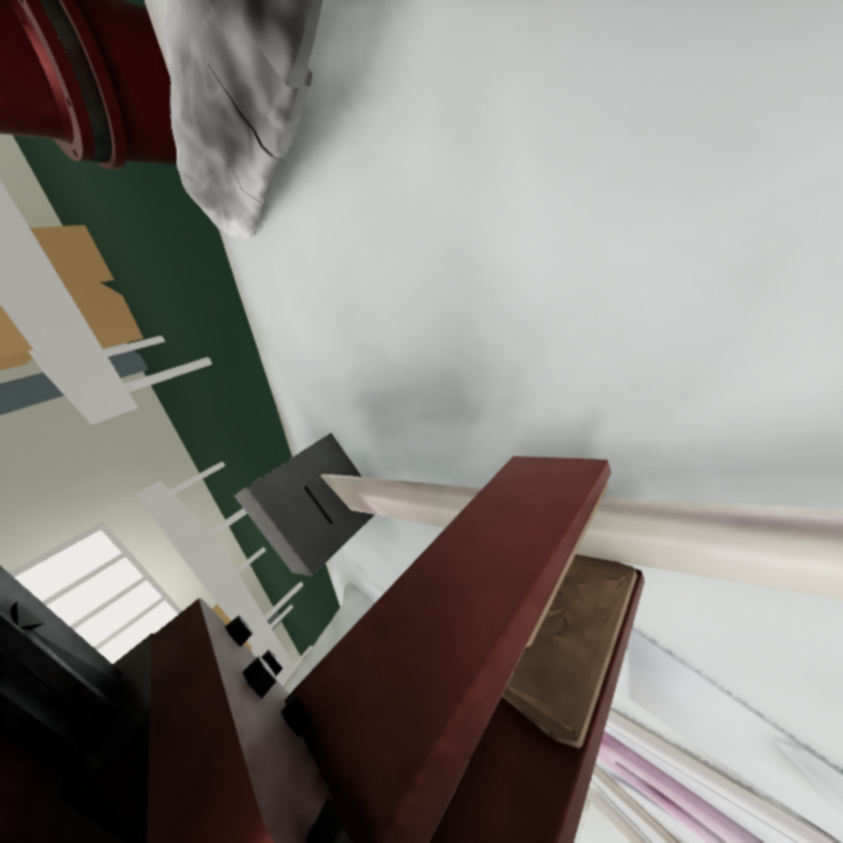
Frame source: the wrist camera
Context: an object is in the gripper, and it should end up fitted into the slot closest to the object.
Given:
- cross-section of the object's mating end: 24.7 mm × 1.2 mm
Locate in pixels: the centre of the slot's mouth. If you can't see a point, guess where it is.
(319, 505)
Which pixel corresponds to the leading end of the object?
(336, 492)
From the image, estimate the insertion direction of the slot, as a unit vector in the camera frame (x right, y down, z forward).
[-0.60, 0.30, 0.74]
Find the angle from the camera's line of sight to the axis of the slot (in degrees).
21
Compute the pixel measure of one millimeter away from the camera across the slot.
1.9
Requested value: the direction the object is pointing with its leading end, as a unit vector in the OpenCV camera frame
[-0.70, 0.10, 0.71]
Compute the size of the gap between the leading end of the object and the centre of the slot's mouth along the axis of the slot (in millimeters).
18
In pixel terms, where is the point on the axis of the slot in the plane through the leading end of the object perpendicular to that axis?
(332, 502)
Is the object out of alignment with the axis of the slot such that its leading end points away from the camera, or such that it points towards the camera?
towards
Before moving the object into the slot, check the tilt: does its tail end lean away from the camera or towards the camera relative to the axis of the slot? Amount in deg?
4° away
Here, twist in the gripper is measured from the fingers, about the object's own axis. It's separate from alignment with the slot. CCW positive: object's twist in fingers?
+8°
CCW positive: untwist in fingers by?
-8°
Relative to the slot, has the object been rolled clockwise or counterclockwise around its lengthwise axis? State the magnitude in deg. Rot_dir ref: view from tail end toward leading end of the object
10° counterclockwise
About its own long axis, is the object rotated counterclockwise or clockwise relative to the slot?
counterclockwise
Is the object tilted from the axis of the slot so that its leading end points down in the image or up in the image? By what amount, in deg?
13° up
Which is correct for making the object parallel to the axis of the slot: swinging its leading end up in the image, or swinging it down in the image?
down
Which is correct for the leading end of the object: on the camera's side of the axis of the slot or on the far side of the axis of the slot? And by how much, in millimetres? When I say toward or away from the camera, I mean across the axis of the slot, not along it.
3 mm to the far side
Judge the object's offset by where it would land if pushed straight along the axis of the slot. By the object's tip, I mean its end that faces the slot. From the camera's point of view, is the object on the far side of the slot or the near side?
The far side
